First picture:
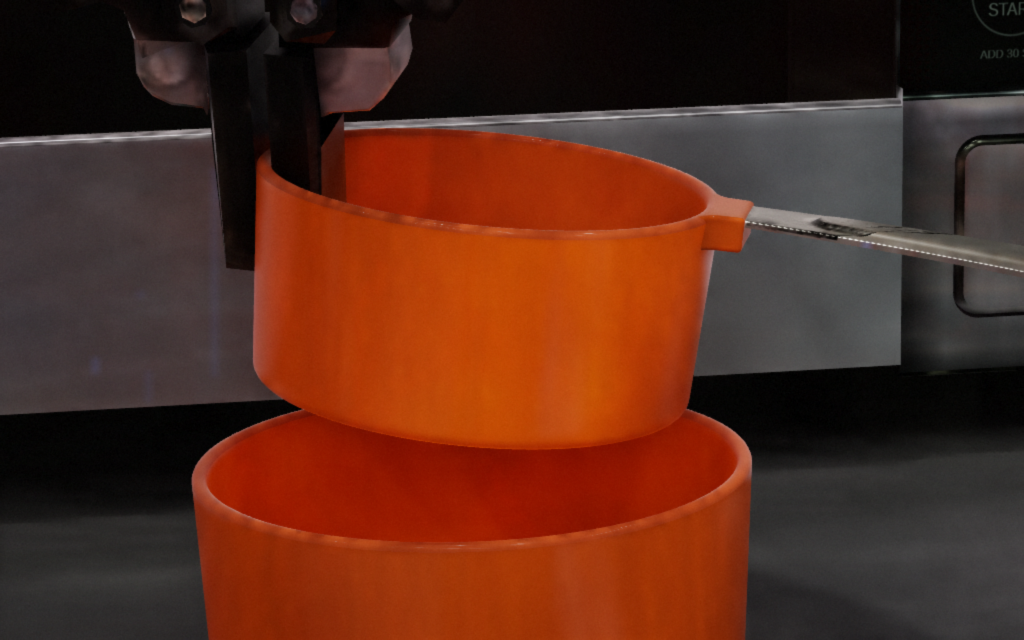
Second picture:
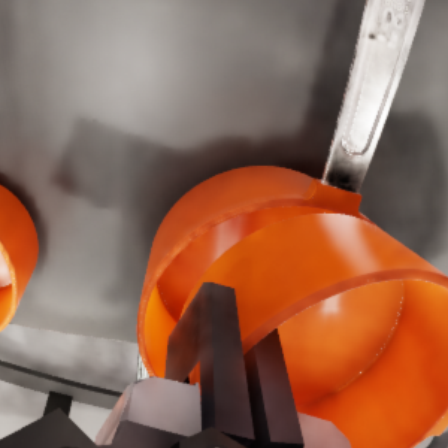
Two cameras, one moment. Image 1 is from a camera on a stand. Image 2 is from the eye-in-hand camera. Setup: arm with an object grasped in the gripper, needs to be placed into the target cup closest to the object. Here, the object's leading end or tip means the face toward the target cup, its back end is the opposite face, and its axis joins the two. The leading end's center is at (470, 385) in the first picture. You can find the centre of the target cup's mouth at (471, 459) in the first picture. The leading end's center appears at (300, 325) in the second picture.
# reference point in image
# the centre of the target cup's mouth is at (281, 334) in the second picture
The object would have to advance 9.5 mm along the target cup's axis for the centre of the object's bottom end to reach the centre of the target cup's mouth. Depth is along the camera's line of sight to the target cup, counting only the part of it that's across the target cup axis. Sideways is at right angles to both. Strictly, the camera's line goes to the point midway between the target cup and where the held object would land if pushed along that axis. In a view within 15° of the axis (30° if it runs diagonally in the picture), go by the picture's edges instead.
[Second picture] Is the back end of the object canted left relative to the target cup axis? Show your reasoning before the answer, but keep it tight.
Leading end at (300, 325)
30 mm back along its center line: (345, 396)
If it were straight, that would be at (332, 395)
The difference has a component of 11.4 px right
At about 4.31 px/mm, that's 11.4 / 4.31 = 2.6 mm
Its back end leans asin(2.6 / 30) = 5° that way, so its leading end points left
Final answer: No
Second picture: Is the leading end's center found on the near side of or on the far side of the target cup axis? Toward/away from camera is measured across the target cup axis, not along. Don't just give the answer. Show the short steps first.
The second picture: leading end at (300, 325), target cup at (281, 334)
The first picture: leading end at (470, 385), target cup at (471, 459)
Let g be the gap along the axis, d the offset away from the second picture's camera, and s the offset to the right in the second picture
s ≈ 6.1 mm
In the second picture it looks -0.5 mm out along the axis: 0.61 g + 0.79 d - 0.03 s = -0.5
In the first picture it looks 11.9 mm out along the axis: 0.96 g - 0.23 d + 0.17 s = 11.9
Solving: g = 9.5 mm, d = -7.7 mm
Final answer: Near side
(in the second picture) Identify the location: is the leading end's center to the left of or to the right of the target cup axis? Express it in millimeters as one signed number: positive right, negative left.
6.1
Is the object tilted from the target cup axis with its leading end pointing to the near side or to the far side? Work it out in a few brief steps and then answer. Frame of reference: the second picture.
If it were straight, the object would be seen about 38° from end-on
It's seen about 43° from end-on
Its back end leans 43 - 38 = 5° to the far side, so its leading end points to the near side
Final answer: Near side
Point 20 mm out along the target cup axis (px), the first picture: (467, 336)
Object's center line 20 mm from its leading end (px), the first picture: (481, 264)
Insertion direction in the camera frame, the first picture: [0.03, 0.97, 0.24]
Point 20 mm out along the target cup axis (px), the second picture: (297, 374)
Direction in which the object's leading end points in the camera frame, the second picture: [-0.27, -0.32, 0.91]
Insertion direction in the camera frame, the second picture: [-0.16, -0.28, 0.95]
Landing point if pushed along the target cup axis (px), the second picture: (292, 307)
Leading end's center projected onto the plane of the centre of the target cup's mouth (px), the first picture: (472, 441)
